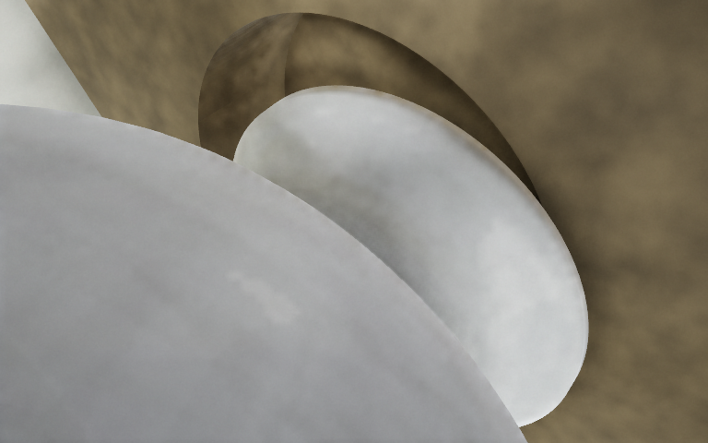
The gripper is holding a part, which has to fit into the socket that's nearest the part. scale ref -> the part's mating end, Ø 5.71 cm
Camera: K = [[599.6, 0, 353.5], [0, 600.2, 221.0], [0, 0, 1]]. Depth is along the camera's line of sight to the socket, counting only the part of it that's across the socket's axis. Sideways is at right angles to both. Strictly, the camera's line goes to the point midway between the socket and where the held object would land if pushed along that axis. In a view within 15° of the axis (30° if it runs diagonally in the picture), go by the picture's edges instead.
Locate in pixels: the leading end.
x=390, y=271
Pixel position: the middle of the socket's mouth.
x=350, y=226
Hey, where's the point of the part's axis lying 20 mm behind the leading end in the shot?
x=278, y=395
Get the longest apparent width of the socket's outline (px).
440 px
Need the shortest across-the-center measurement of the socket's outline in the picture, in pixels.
273 px
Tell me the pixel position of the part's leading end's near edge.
x=511, y=165
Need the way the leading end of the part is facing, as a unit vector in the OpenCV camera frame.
[0.57, -0.55, 0.61]
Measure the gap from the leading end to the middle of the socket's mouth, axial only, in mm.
10 mm
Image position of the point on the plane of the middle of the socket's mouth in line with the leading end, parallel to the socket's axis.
x=431, y=225
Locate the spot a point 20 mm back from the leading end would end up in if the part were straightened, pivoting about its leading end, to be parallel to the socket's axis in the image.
x=278, y=394
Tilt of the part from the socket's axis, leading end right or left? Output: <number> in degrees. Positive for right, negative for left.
0
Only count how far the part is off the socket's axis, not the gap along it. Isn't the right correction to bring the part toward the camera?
No
